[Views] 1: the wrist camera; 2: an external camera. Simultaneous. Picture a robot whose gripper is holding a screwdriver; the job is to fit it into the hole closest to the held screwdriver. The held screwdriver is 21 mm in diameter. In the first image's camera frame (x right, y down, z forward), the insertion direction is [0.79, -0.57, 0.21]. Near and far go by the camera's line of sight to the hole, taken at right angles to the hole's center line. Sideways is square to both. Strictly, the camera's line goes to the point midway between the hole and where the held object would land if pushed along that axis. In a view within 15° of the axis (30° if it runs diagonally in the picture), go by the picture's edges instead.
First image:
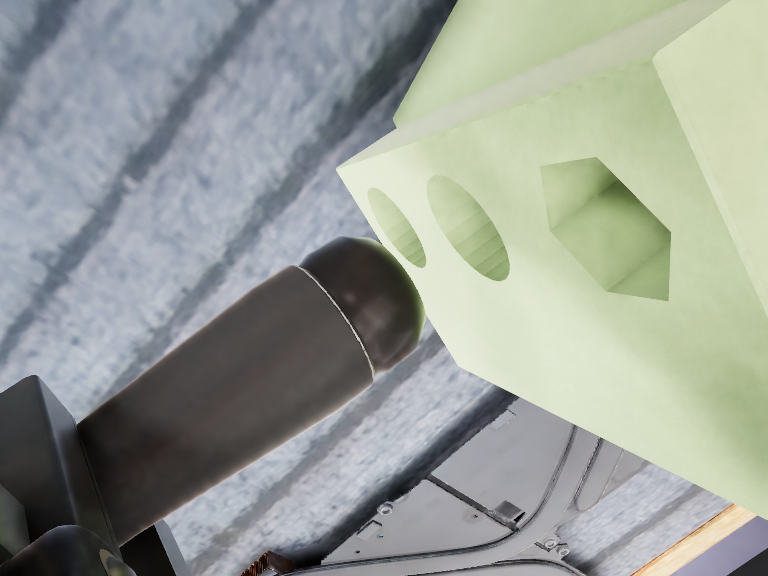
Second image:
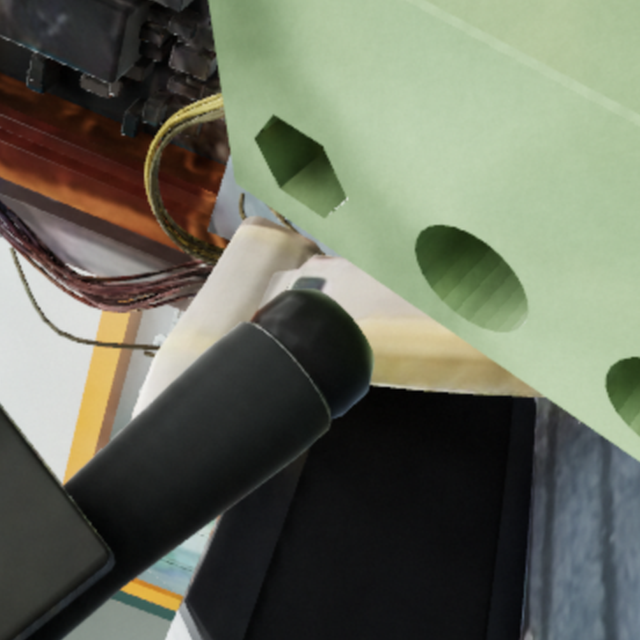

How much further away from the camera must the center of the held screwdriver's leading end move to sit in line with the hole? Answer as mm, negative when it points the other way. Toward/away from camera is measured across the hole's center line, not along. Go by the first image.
11.5

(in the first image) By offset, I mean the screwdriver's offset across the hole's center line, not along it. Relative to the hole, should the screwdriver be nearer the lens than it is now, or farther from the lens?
Farther

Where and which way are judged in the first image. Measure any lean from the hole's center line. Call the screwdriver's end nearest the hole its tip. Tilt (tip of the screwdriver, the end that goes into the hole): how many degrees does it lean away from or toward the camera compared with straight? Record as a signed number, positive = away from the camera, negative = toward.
7°

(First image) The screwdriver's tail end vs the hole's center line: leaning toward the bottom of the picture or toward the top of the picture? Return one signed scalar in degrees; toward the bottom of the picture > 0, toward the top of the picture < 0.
-1
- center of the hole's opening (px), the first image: (466, 229)
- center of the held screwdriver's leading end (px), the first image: (399, 277)
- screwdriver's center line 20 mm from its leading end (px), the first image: (290, 352)
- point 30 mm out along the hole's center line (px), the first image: (327, 328)
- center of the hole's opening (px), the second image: (469, 280)
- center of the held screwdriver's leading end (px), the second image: (346, 323)
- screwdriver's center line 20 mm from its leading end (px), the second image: (249, 404)
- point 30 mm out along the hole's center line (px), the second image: (350, 409)
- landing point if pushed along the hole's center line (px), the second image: (414, 255)
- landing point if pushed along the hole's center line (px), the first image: (487, 213)

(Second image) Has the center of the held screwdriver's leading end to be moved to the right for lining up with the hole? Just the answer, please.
yes

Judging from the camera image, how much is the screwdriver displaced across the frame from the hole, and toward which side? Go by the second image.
9.4 mm toward the left

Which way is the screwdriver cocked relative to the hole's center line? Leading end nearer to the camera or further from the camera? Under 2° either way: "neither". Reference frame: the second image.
nearer

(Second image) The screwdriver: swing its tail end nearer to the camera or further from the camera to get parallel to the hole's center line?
nearer
